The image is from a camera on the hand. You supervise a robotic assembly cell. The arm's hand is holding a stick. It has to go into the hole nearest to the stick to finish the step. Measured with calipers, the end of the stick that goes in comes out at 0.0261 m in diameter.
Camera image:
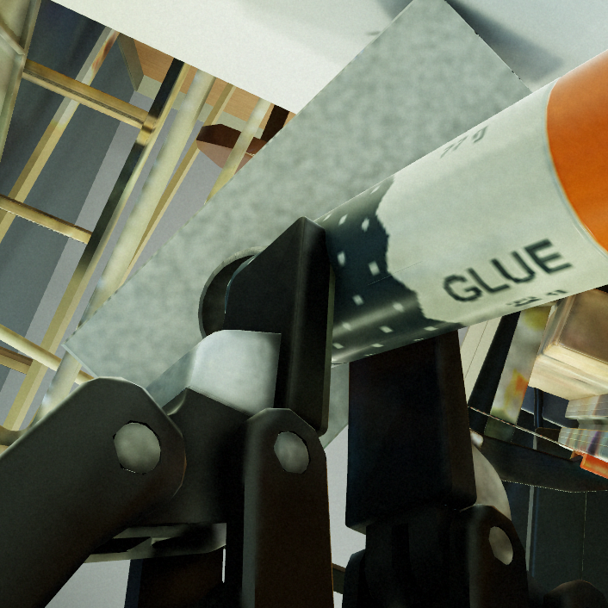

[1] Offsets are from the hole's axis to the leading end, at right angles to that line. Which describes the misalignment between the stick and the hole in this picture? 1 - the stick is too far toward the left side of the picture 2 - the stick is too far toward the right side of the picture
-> 2
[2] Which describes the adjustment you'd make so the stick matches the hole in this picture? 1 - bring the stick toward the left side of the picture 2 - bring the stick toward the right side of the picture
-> 1
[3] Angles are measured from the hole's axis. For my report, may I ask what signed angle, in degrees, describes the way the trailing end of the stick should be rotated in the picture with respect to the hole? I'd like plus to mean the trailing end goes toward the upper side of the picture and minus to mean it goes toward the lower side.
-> -15°
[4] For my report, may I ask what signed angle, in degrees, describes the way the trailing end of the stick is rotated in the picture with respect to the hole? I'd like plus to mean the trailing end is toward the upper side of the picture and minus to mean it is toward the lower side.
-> +15°
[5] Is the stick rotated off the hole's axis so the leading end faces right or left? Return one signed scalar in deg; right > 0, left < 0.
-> -29
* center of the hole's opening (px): [267, 314]
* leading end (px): [279, 315]
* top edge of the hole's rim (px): [267, 245]
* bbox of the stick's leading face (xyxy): [223, 254, 330, 378]
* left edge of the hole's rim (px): [197, 314]
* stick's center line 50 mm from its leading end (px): [467, 229]
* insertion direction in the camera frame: [-0.10, 0.02, 0.99]
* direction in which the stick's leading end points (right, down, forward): [-0.57, 0.28, 0.78]
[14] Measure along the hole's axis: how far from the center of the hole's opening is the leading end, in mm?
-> Unclear when looking along the axis: probably 14 to 31 mm. A look from the side would help.
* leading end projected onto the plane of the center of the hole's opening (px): [273, 314]
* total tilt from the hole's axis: 33°
